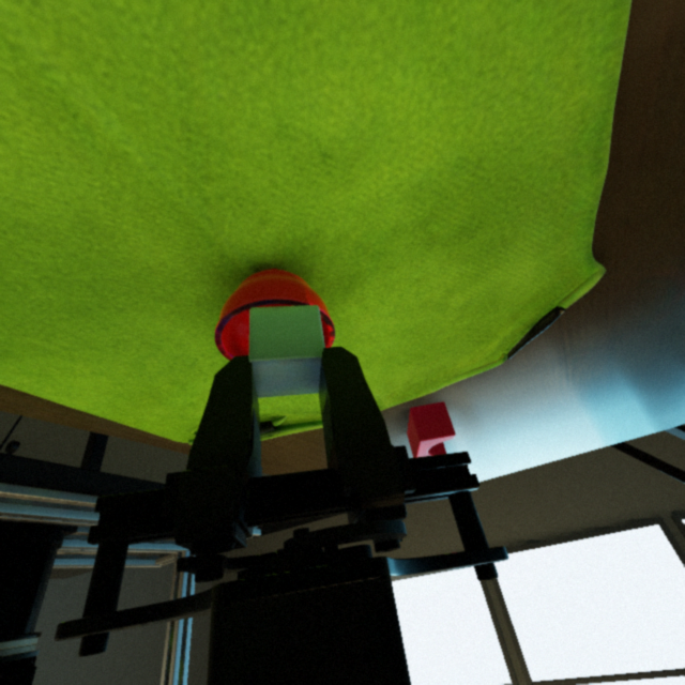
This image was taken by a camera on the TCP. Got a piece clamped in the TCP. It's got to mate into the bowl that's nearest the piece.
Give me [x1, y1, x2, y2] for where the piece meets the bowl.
[190, 220, 420, 450]
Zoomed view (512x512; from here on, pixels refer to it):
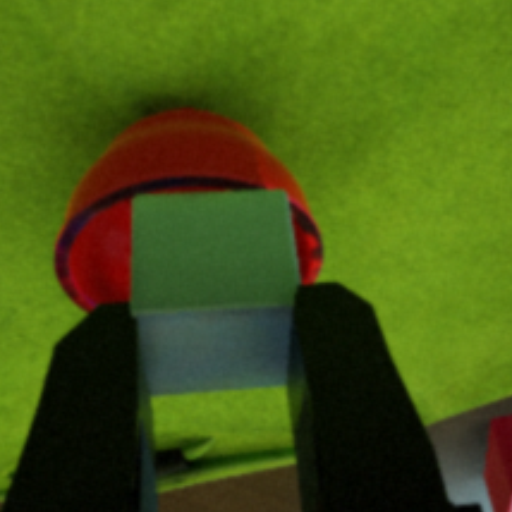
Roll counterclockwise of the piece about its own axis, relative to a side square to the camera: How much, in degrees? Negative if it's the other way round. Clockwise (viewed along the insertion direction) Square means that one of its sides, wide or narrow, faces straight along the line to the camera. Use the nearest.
-1
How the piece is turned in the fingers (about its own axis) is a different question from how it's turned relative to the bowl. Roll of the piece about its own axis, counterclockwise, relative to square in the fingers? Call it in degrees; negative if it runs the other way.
-1
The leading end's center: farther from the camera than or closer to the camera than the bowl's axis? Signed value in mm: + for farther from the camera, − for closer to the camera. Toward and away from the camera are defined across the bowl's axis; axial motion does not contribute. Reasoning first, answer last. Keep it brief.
Leading end at [212, 237], bowl at [193, 269]
Gap along the axis ≈ 1.0 mm
Pushed straight in, it lands at [212, 232]
Its miss has a component of 35.5 px closer to the camera
Scale that way ≈ 3.55 px/mm
Offset = 35.5 / 3.55 = 10.0 mm
Answer: -10.0
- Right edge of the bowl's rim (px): [310, 262]
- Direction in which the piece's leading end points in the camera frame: [-0.15, -0.78, 0.60]
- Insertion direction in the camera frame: [-0.15, -0.80, 0.58]
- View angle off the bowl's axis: 53°
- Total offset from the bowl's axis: 10.6 mm
